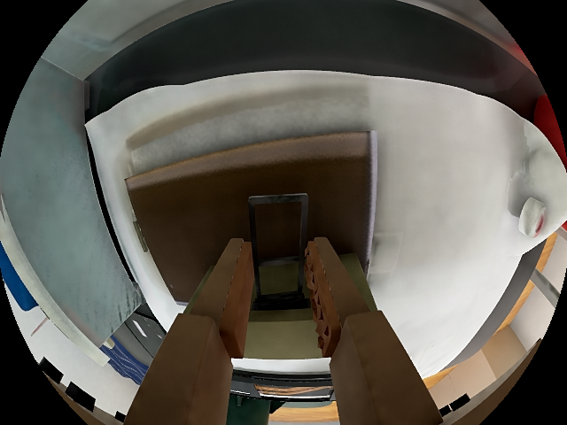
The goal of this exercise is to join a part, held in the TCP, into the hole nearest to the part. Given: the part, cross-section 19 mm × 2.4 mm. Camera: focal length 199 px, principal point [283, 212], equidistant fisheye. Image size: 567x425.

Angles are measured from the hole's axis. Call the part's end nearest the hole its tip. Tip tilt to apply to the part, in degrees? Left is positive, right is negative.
-9°

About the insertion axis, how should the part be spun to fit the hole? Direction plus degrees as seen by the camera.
CW 15°

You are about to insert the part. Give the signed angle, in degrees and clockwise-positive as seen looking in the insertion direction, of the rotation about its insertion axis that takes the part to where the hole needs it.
+15°

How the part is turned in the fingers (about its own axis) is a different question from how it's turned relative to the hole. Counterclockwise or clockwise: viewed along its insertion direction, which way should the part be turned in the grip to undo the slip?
It should be turned clockwise in the grip.

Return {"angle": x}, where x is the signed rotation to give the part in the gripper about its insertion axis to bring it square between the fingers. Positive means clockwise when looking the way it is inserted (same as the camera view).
{"angle": 9}

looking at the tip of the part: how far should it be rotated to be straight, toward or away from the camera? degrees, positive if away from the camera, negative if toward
-3°

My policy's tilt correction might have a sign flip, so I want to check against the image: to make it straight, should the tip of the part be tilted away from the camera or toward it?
The tip should be tilted toward the camera.
